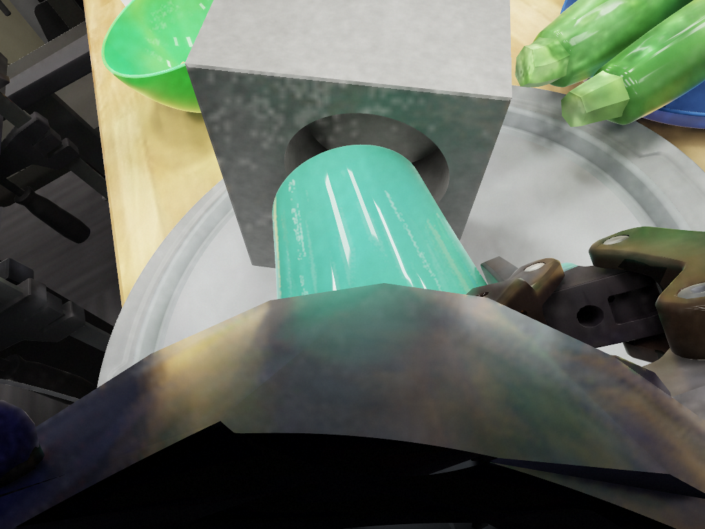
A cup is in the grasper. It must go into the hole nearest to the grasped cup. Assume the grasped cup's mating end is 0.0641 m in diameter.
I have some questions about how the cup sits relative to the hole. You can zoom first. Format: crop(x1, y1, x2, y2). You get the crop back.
crop(190, 20, 550, 380)
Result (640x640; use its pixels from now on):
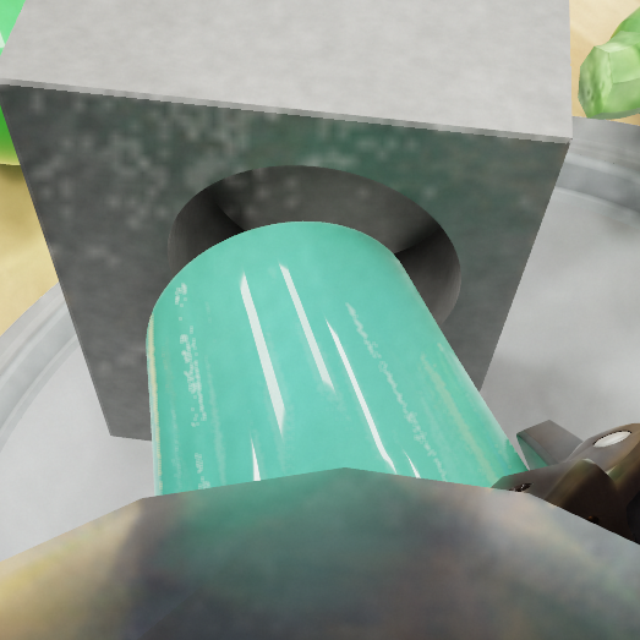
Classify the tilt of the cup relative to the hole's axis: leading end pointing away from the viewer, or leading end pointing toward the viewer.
Away
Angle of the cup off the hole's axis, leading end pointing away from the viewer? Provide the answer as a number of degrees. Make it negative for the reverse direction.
7.6
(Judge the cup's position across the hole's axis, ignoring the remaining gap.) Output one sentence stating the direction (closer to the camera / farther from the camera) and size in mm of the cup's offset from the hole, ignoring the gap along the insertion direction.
The cup is 1 mm farther from the camera.
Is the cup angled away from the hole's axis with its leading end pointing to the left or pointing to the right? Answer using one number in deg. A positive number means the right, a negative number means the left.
-20.2
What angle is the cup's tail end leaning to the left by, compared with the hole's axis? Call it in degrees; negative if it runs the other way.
-20.2
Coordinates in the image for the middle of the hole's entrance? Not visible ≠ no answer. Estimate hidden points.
(312, 277)
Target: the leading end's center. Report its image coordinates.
(278, 314)
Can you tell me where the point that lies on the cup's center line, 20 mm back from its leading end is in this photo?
(298, 384)
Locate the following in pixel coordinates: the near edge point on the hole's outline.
(333, 169)
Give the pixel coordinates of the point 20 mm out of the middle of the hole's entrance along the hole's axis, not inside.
(300, 349)
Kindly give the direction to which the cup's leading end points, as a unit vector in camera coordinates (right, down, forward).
[-0.22, -0.80, 0.56]
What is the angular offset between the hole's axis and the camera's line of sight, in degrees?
50.6
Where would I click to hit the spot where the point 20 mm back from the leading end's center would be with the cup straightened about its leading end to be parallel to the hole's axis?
(264, 390)
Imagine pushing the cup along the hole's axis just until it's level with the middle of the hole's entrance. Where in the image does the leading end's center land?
(285, 276)
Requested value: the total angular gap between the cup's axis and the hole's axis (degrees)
21.5
